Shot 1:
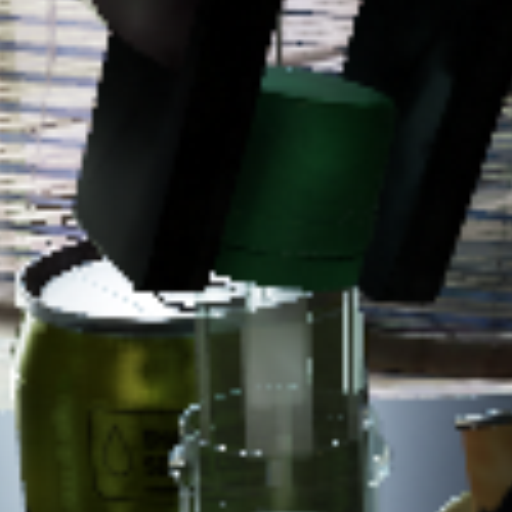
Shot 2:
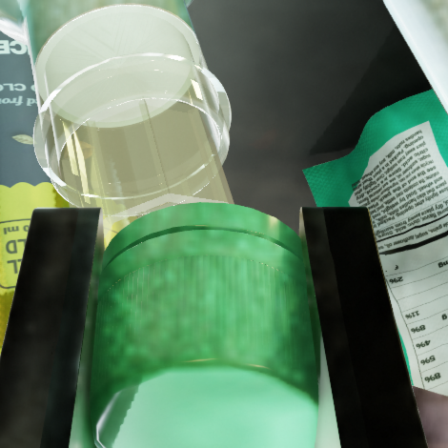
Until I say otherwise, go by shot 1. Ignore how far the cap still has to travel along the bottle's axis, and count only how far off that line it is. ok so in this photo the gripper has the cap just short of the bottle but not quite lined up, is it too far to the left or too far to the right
too far to the left
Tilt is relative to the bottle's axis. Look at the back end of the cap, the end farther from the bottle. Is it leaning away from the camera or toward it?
Away
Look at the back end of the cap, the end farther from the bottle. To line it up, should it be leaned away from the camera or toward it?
Toward it
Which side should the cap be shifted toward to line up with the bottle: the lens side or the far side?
the far side
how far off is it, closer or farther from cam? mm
closer, 3.4 mm
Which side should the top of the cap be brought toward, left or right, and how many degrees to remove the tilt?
Left, 13°
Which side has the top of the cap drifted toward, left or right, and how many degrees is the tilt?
Right, 13°
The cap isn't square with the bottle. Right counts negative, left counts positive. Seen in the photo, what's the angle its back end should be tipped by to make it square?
13°
